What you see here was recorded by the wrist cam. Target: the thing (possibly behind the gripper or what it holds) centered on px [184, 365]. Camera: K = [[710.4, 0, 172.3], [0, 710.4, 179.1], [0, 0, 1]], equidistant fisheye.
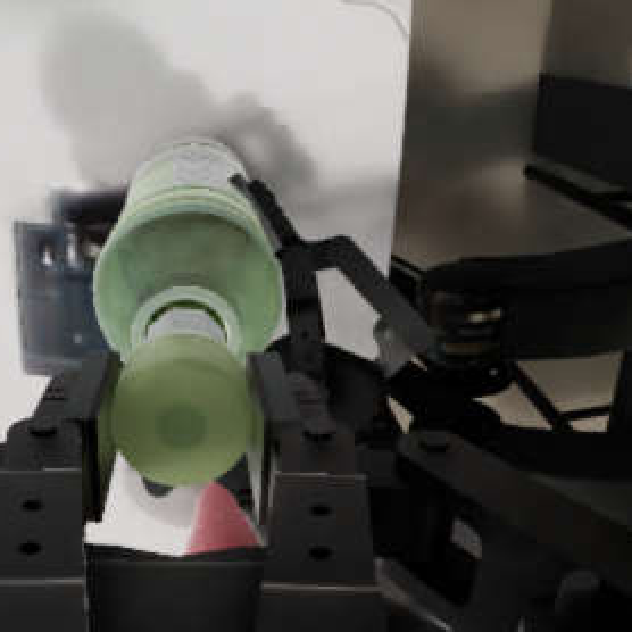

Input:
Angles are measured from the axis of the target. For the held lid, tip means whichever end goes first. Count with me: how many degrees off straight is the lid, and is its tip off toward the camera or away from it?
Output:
8 degrees, away from the camera.
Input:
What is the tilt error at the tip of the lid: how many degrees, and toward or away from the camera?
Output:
8° away from the camera
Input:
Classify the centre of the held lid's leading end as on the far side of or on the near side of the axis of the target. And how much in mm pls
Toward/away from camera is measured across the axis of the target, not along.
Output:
11.5 mm to the near side
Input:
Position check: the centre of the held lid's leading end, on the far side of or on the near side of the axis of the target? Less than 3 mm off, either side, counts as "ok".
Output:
Near side
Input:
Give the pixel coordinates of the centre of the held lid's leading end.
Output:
(182, 394)
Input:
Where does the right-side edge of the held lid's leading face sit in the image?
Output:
(248, 396)
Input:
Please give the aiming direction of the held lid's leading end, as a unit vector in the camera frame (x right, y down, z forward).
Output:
[0.03, -0.07, 1.00]
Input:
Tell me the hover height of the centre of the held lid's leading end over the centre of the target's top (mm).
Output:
36.8
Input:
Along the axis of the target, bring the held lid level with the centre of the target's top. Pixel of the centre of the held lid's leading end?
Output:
(185, 328)
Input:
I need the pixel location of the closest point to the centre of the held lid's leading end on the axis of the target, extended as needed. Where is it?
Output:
(181, 437)
